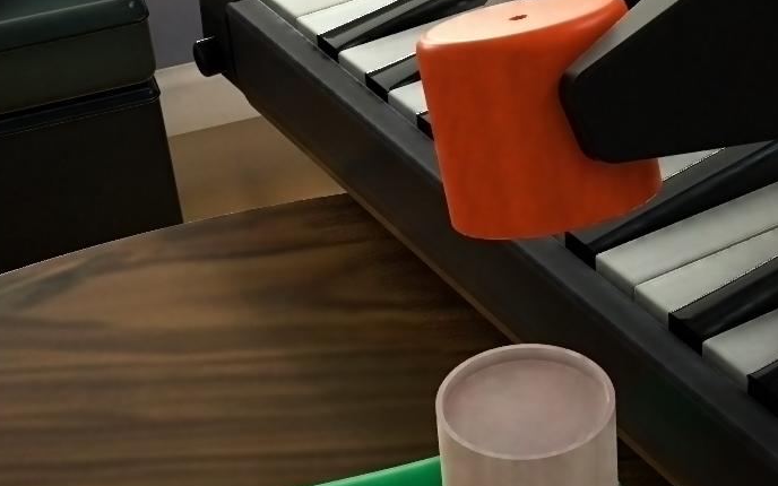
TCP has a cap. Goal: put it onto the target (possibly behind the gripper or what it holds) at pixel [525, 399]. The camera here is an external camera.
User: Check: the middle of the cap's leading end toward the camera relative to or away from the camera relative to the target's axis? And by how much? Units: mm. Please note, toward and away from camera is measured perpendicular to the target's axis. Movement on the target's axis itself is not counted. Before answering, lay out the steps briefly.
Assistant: Leading end at x=557, y=203, target at x=525, y=399
Gap along the axis ≈ 26.7 mm
Pushed straight on, it lands at x=564, y=375
Its miss has a component of 22.4 px away from the camera
Scale that way ≈ 4.98 px/mm
Offset = 22.4 / 4.98 = 4.5 mm
Answer: away, 4.5 mm
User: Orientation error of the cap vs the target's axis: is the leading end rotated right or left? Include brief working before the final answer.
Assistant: Leading end at x=557, y=203
20 mm back along its center line: x=524, y=43
If it were straight, that would be at x=550, y=59
The difference has a component of 25.3 px left
At about 8.61 px/mm, that's 25.3 / 8.61 = 2.9 mm
Its rear end leans asin(2.9 / 20) = 8° that way, so its leading end points right
Answer: right
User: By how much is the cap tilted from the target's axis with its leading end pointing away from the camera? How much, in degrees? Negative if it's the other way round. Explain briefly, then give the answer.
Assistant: If it were straight, the cap would be seen about 56° from end-on
It's seen about 75° from end-on
Its rear end leans 75 - 56 = 19° away from the camera, so its leading end points toward the camera
Answer: -19
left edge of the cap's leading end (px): x=452, y=224
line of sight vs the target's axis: 50°
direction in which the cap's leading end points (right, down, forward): [0.20, 0.94, 0.29]
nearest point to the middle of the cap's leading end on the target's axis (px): x=514, y=227
